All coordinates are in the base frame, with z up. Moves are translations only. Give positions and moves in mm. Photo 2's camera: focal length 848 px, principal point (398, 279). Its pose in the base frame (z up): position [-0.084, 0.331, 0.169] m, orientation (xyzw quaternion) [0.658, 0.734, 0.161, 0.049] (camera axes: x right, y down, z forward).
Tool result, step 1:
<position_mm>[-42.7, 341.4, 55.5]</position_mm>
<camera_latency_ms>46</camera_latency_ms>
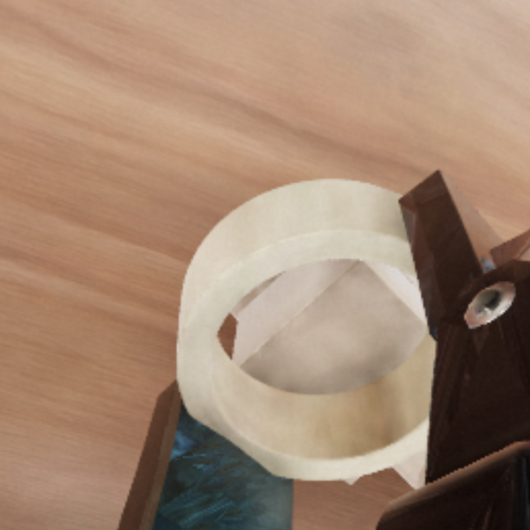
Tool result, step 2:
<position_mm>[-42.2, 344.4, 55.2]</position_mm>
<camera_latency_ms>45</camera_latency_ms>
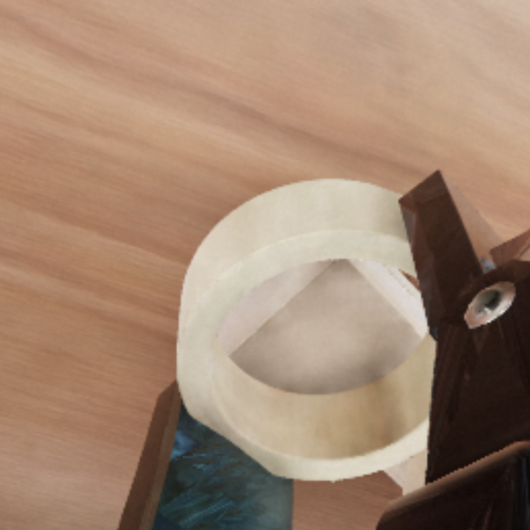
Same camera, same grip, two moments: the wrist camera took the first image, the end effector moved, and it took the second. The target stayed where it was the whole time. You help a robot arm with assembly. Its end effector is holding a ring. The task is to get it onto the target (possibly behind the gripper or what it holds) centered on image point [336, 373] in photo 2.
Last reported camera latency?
45 ms
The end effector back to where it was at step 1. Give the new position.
[-42.7, 341.4, 55.5]
